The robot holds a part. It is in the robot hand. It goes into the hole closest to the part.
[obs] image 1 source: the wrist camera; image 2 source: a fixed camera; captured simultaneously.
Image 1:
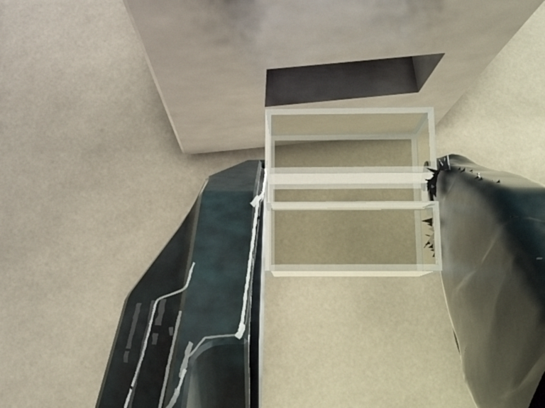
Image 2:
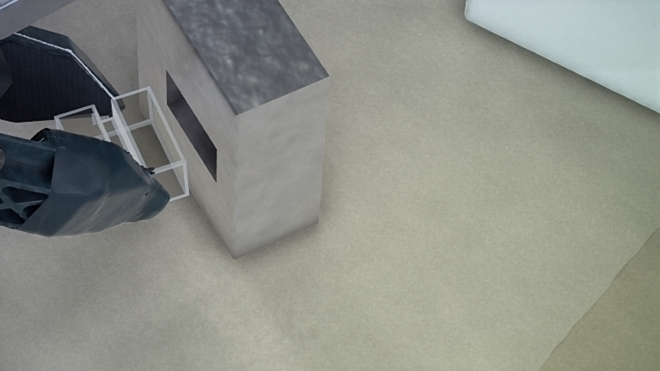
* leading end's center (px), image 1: [345, 122]
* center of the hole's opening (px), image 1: [348, 81]
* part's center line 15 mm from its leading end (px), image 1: [347, 202]
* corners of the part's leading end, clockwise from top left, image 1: [265, 109], [433, 107], [416, 134], [269, 135]
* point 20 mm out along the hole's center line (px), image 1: [365, 188]
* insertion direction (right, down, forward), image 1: [-0.11, -0.97, 0.21]
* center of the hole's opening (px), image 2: [191, 126]
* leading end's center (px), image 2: [169, 140]
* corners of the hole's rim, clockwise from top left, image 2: [166, 68], [217, 149], [216, 183], [166, 104]
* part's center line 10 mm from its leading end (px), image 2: [135, 151]
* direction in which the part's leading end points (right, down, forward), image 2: [0.92, -0.31, 0.23]
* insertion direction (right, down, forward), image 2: [0.87, -0.38, 0.31]
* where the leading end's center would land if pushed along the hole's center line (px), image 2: [189, 131]
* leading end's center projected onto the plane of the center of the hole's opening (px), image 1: [340, 90]
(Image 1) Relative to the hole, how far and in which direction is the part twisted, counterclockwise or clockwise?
It's twisted 4.4° counterclockwise.
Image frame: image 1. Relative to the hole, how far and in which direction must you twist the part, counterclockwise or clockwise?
Twist it 4.4° clockwise.
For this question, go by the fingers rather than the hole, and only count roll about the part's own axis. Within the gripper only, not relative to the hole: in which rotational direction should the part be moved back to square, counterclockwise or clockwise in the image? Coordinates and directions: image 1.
Clockwise
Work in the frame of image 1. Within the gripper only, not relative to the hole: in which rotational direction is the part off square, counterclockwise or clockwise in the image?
Counterclockwise
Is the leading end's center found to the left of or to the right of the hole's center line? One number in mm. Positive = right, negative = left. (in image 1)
-1.7
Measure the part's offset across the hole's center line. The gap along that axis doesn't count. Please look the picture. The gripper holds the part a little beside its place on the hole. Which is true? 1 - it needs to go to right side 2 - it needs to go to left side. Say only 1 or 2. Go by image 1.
1
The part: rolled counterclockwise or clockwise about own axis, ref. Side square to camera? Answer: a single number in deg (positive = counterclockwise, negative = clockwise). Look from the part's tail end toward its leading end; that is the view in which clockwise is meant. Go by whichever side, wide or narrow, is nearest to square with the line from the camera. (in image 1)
-4.9
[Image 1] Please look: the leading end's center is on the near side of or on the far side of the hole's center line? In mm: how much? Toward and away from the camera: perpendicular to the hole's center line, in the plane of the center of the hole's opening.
far side, 3.5 mm
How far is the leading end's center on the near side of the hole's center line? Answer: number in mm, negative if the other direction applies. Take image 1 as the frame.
-3.5
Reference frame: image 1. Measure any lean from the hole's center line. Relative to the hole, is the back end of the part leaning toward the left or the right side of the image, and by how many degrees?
Toward the left side, 6.8 degrees
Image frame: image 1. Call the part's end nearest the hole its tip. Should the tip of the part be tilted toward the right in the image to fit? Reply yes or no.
no
